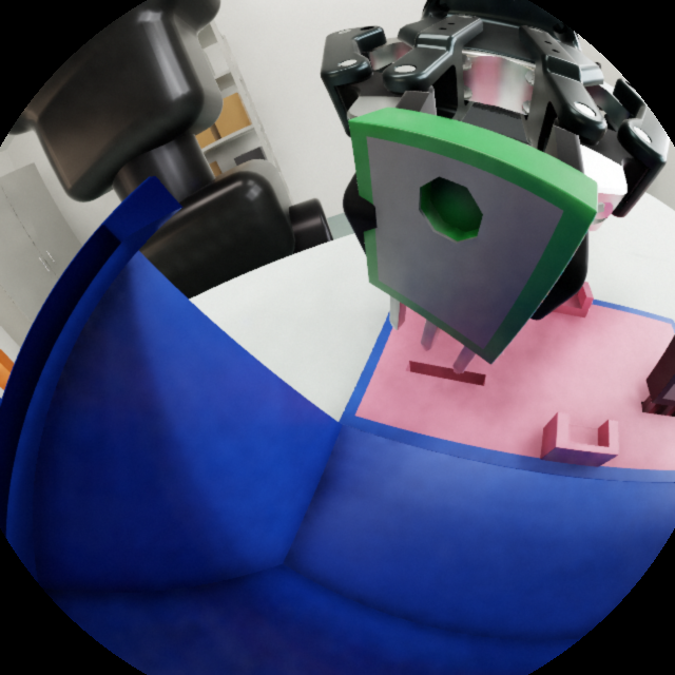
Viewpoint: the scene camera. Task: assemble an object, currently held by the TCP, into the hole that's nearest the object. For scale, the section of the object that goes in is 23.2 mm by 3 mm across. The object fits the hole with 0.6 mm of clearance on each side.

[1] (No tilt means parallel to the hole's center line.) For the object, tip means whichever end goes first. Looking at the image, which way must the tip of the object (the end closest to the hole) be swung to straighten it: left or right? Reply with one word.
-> right
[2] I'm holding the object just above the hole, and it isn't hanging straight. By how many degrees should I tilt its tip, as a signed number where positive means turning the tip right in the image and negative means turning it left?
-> 10°
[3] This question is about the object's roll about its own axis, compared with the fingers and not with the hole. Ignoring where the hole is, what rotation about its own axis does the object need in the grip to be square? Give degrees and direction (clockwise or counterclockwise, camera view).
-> 15° counterclockwise
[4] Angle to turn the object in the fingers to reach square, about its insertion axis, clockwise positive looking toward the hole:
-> -15°
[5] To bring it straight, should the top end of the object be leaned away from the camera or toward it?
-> Lean it 12 degrees away from the camera.
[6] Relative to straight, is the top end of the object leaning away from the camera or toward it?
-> It leans 12 degrees toward the camera.
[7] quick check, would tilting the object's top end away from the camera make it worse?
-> no
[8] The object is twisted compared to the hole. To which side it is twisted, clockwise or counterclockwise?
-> Clockwise
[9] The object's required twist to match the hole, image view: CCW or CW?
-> CCW
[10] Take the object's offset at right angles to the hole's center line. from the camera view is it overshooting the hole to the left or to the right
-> to the left
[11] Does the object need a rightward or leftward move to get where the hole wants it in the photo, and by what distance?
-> Rightward, 5.8 mm
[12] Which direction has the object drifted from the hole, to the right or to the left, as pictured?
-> It has drifted to the left.
